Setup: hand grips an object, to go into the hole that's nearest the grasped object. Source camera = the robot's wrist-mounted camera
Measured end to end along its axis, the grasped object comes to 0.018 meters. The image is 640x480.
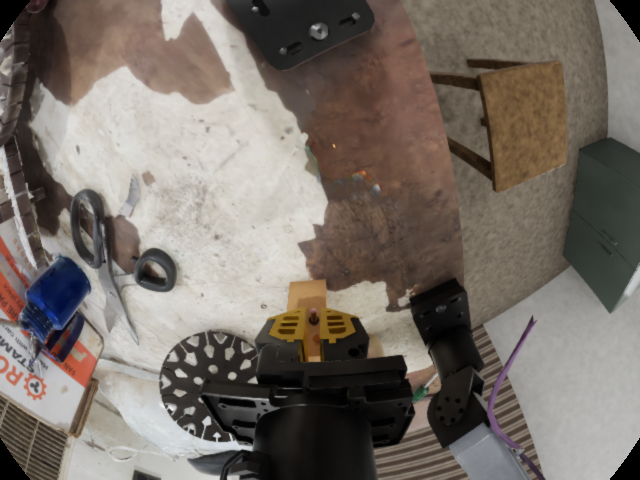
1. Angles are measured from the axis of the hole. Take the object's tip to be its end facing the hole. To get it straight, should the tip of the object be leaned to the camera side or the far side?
Lean it 11° to the camera side.
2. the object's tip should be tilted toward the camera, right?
yes
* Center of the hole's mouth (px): (317, 338)
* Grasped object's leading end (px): (314, 321)
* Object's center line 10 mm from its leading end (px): (313, 315)
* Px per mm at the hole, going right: 1.2
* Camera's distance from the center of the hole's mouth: 22.4 cm
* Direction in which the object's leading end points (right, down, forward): [0.02, 0.69, 0.72]
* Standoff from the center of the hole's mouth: 22.2 mm
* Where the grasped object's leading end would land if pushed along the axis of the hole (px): (317, 336)
